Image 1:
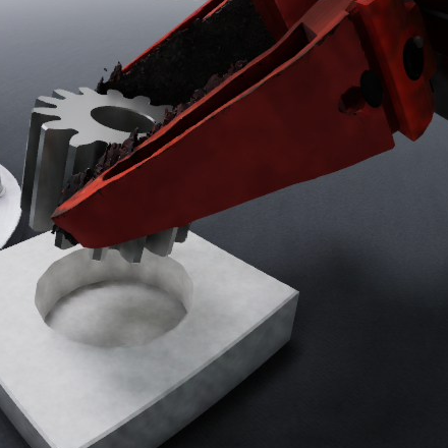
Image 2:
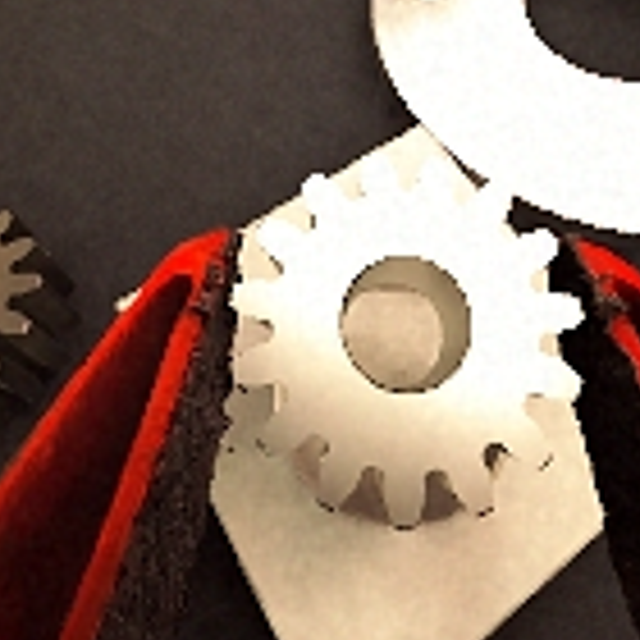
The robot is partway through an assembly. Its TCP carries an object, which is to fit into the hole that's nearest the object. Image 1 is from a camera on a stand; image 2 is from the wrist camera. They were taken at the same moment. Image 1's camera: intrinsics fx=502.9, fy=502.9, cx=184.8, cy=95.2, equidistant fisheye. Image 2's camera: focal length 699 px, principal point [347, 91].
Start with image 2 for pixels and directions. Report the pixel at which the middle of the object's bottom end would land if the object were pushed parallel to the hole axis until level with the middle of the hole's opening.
[383, 377]
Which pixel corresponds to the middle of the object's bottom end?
[391, 334]
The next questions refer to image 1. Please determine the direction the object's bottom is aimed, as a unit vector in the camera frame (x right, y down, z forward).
[-0.23, 0.93, 0.28]
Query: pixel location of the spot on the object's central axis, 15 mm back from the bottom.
[115, 158]
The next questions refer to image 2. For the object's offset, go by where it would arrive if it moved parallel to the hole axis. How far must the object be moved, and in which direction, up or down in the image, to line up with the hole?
0.8 mm down
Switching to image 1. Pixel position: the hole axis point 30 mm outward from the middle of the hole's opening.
[107, 199]
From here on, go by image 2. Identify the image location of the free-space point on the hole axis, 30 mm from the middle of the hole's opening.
[409, 335]
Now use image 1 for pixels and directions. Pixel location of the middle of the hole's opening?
[113, 289]
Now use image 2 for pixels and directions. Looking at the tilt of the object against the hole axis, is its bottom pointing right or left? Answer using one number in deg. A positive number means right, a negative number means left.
0
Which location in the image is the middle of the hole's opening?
[396, 382]
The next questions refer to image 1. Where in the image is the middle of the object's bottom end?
[105, 212]
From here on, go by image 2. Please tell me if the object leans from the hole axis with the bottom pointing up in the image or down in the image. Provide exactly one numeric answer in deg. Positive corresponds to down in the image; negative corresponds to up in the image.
-13
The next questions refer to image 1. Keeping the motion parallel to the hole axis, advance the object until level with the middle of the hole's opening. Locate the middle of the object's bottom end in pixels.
[111, 295]
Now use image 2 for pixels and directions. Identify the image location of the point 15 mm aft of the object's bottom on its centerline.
[399, 327]
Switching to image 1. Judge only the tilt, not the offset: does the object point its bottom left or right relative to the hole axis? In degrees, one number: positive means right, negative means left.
-13
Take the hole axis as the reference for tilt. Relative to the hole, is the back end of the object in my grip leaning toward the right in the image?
Yes
